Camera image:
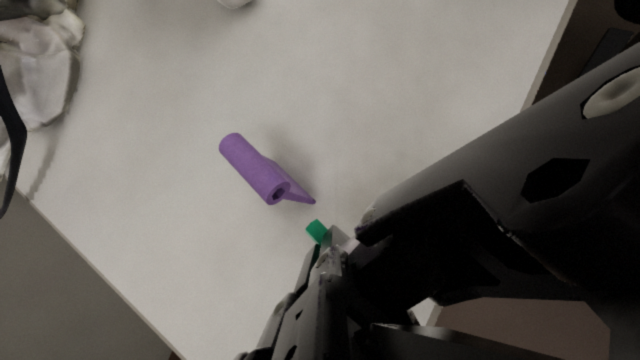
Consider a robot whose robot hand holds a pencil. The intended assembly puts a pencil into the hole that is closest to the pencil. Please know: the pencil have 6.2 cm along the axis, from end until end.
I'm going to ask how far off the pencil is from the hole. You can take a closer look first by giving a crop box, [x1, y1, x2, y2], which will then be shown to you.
[240, 150, 340, 250]
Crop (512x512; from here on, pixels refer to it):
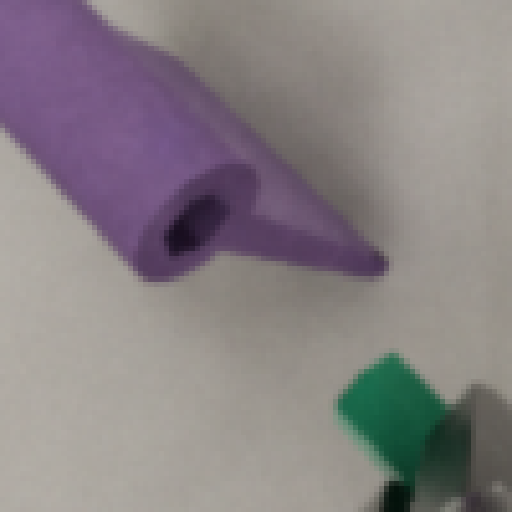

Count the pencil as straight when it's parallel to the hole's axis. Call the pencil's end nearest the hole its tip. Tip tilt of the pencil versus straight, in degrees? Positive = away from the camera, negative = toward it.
-6°

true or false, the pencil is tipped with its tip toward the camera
true

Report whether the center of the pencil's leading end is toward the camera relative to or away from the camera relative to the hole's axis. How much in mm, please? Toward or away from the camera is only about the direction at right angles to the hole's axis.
Toward, 8 mm

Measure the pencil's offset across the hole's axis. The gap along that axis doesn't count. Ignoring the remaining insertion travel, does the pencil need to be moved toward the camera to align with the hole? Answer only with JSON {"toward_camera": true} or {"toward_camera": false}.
{"toward_camera": false}
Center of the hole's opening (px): (198, 223)
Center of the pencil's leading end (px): (362, 384)
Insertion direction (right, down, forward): [-0.67, -0.62, 0.41]
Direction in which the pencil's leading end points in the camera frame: [-0.69, -0.65, 0.31]
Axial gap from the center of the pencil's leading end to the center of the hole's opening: 27 mm
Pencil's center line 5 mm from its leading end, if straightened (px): (400, 423)
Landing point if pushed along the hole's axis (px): (175, 191)
